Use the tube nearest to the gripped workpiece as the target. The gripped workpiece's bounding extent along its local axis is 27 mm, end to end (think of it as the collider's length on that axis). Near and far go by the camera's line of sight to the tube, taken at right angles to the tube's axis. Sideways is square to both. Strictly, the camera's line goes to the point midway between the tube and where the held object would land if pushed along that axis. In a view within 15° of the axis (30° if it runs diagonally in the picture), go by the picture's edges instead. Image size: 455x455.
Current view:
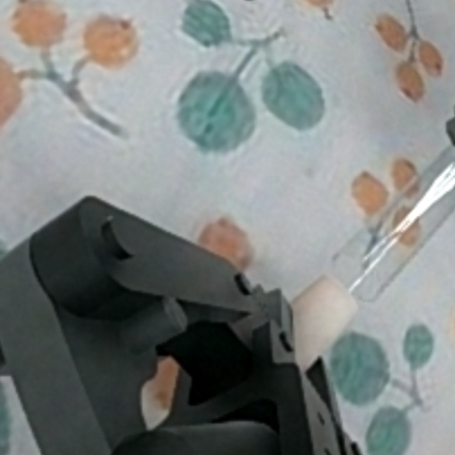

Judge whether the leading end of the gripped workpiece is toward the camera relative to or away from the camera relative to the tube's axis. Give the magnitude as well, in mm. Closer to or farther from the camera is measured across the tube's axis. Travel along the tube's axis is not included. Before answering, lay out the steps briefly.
Leading end at [340, 293], tube at [354, 277]
Gap along the axis ≈ 5.8 mm
Pushed straight in, it lands at [351, 281]
Its miss has a component of 5.3 px away from the camera
Scale that way ≈ 1.67 px/mm
Offset = 5.3 / 1.67 = 3.2 mm
Final answer: Away, 3.2 mm

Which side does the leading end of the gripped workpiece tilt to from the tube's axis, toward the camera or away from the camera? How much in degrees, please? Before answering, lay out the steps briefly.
If it were straight, the gripped workpiece would be seen about 60° from end-on
It's seen about 72° from end-on
Its tail end leans 72 - 60 = 12° away from the camera, so its leading end points toward the camera
Final answer: Toward, 12 degrees
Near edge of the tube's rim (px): [364, 266]
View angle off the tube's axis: 58 degrees
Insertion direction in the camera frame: [0.64, -0.60, 0.48]
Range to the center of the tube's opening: 16.1 cm
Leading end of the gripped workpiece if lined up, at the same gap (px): [343, 289]
